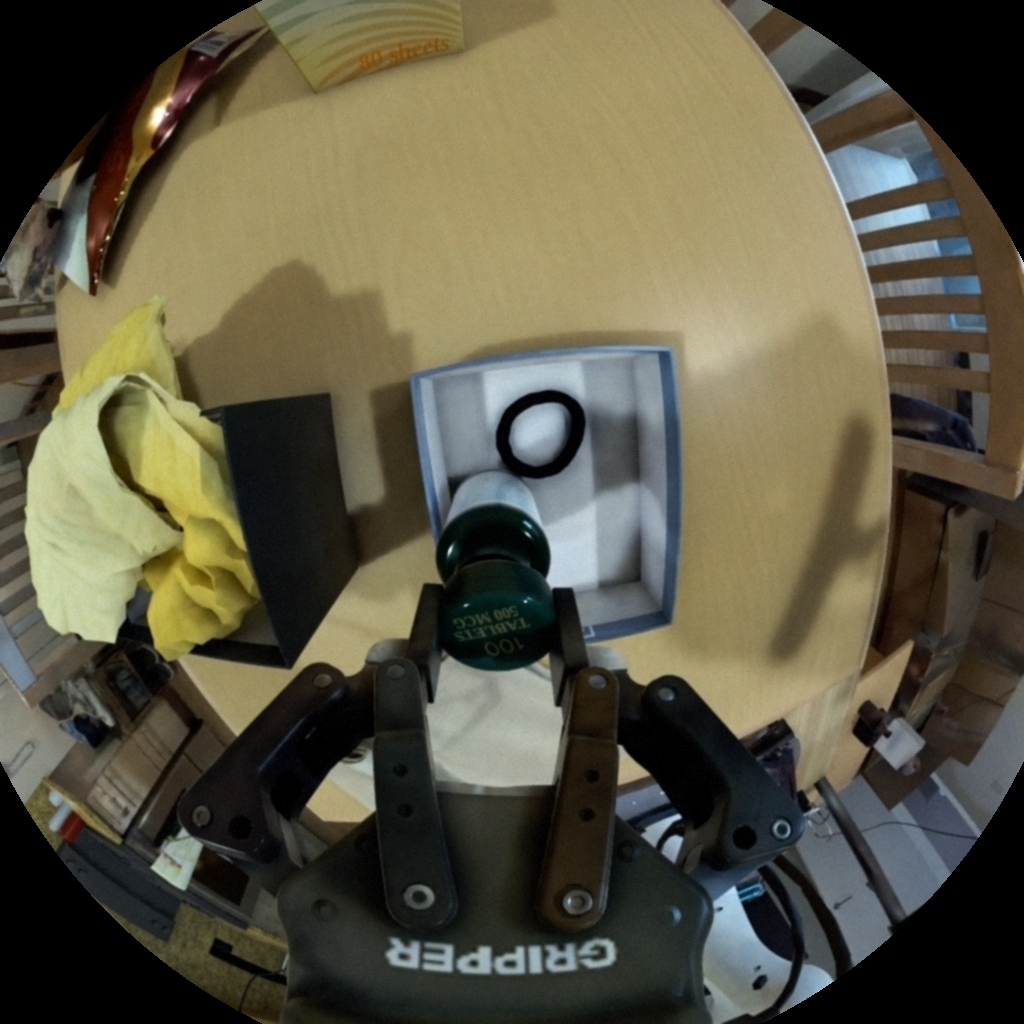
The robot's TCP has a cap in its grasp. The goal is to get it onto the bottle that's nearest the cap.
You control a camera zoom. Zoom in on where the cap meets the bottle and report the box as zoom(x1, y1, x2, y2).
zoom(400, 480, 580, 660)
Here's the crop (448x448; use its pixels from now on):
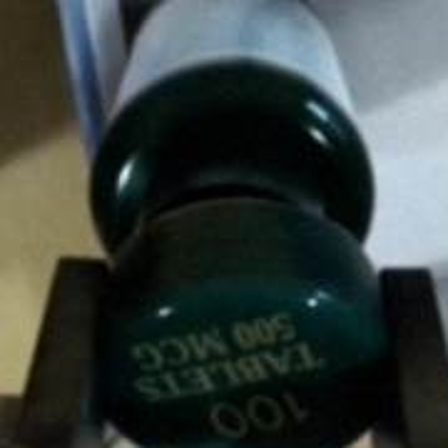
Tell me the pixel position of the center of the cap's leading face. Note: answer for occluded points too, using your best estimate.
x=242, y=302
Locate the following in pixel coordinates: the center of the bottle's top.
x=230, y=276
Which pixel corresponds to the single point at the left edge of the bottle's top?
x=127, y=275
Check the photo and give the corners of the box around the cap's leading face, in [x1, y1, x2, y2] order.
[105, 195, 380, 390]
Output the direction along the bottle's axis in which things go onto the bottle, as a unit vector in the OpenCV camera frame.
[-0.04, -0.31, 0.95]
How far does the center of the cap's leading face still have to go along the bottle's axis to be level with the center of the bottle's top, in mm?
8.2 mm
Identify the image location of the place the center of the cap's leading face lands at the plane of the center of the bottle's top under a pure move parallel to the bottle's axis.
x=242, y=274
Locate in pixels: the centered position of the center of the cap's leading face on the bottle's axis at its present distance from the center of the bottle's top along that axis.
x=230, y=304
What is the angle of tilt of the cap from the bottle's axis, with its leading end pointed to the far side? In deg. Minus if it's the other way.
-14
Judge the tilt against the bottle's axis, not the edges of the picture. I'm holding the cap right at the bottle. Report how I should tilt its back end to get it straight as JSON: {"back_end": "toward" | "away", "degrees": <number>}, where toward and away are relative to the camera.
{"back_end": "toward", "degrees": 14}
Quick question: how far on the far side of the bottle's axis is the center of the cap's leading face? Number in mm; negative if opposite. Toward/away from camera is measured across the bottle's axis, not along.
-0.4
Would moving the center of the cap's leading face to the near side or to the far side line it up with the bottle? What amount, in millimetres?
0.4 mm to the far side
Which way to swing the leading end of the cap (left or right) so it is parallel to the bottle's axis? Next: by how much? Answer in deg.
0 deg
